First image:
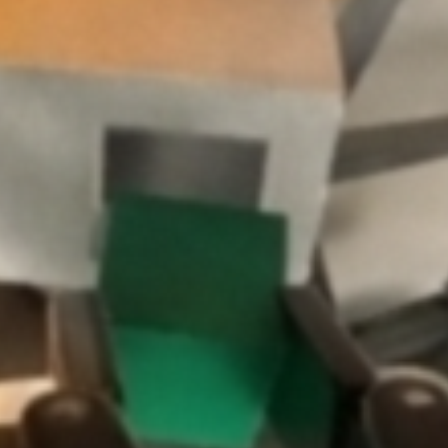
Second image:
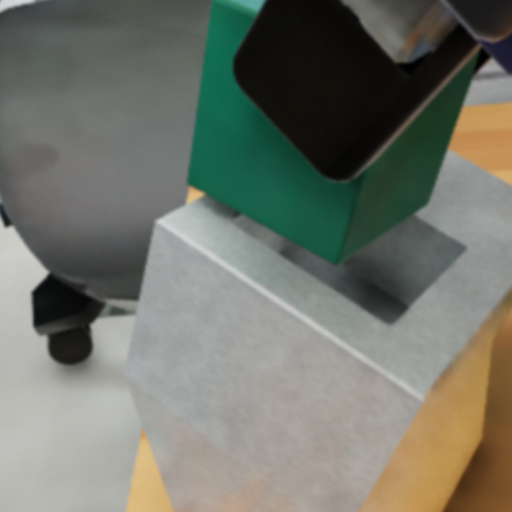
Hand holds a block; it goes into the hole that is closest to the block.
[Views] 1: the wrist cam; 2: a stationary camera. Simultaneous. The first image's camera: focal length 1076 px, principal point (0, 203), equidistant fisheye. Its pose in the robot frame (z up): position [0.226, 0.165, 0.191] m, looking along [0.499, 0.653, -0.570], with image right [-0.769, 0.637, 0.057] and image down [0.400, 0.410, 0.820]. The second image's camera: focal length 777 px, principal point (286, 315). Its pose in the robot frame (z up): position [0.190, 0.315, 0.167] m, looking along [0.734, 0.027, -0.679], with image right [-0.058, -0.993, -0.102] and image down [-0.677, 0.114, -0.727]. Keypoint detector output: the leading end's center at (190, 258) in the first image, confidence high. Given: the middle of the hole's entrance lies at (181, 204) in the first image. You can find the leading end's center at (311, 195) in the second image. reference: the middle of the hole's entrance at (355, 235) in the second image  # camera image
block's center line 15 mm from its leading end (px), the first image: (183, 324)
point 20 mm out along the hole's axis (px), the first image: (174, 281)
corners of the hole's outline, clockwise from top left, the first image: (95, 123), (281, 141), (257, 278), (89, 261)
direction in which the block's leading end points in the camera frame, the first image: [0.19, -0.69, 0.69]
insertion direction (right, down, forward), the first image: [0.18, -0.61, 0.77]
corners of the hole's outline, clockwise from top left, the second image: (229, 221), (327, 163), (468, 247), (390, 327)
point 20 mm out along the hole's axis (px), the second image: (399, 130)
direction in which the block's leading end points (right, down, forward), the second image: [-0.19, 0.78, 0.60]
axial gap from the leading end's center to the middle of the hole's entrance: 3.8 mm
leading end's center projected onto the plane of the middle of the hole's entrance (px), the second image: (304, 214)
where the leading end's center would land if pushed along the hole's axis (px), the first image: (191, 244)

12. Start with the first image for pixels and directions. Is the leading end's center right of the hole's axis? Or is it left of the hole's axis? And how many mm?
right, 2.3 mm

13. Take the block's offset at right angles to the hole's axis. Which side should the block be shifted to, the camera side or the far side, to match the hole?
The camera side, 8.8 mm.

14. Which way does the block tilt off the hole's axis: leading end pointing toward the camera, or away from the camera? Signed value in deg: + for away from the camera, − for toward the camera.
-6.5

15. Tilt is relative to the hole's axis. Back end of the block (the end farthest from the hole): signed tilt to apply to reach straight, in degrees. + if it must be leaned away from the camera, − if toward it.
-6.5°

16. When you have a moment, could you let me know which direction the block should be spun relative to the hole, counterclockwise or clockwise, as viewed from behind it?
Counterclockwise

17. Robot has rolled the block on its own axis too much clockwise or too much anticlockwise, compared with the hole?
clockwise

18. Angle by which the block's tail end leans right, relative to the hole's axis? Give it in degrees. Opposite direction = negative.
-0.9
